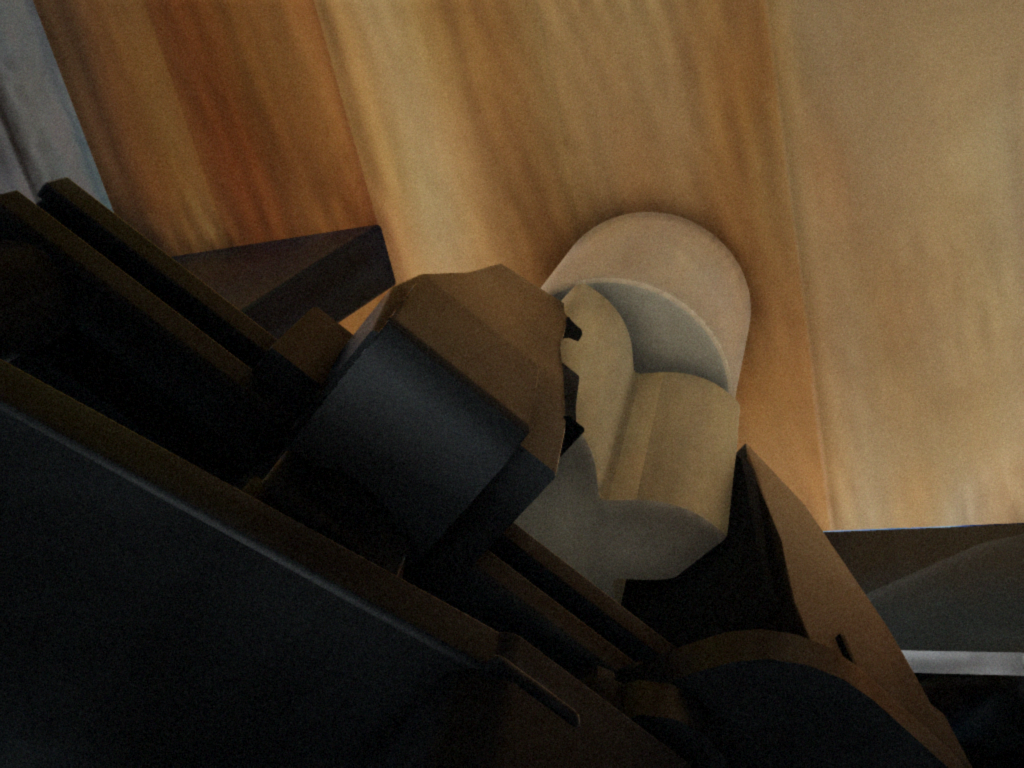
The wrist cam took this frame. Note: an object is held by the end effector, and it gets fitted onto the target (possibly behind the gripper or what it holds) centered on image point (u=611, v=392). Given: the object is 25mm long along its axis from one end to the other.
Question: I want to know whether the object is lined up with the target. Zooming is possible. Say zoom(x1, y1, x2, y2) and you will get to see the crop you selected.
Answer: zoom(300, 200, 760, 660)
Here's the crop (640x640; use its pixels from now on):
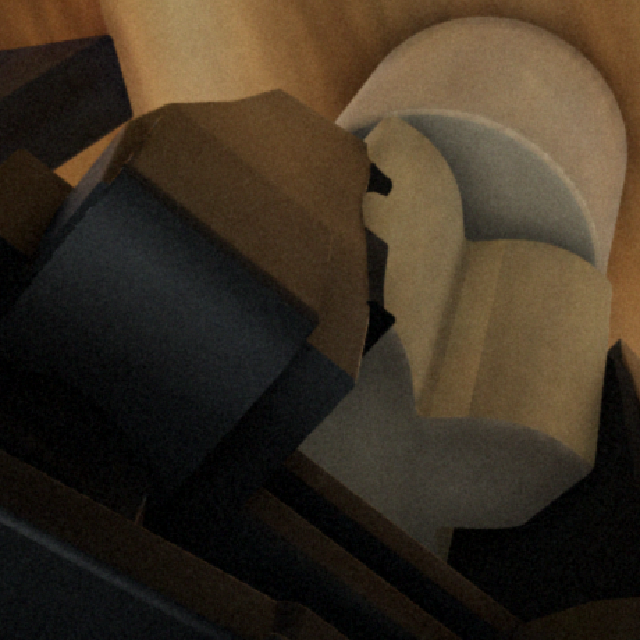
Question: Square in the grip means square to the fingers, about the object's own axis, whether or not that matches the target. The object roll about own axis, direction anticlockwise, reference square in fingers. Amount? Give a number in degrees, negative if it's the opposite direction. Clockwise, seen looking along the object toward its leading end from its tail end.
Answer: +2
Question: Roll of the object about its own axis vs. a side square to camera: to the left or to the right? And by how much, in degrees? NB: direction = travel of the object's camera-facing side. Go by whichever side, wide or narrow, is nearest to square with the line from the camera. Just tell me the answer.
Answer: Right, 23 degrees
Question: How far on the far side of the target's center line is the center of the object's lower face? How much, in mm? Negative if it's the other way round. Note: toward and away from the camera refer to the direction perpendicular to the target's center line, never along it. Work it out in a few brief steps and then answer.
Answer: Leading end at (416, 291), target at (433, 267)
Gap along the axis ≈ 1.8 mm
Pushed straight on, it lands at (420, 282)
Its miss has a component of 18.9 px further from the camera
Scale that way ≈ 10.15 px/mm
Offset = 18.9 / 10.15 = 1.9 mm
So: +1.9
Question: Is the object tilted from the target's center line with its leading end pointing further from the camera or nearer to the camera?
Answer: Nearer
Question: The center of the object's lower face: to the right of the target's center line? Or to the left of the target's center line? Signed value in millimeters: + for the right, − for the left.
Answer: -0.4
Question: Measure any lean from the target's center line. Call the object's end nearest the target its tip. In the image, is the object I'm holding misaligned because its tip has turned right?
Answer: No
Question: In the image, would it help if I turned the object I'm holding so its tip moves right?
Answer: Yes
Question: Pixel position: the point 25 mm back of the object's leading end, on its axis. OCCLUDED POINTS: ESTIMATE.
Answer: (360, 470)
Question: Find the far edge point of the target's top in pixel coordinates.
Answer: (374, 393)
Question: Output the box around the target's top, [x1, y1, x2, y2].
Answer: [276, 108, 603, 409]
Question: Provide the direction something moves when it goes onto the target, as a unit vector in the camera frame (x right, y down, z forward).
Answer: [0.28, -0.42, 0.87]
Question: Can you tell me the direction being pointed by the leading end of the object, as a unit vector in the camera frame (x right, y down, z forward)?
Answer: [0.23, -0.49, 0.84]
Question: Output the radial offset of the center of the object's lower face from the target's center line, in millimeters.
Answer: 1.9 mm
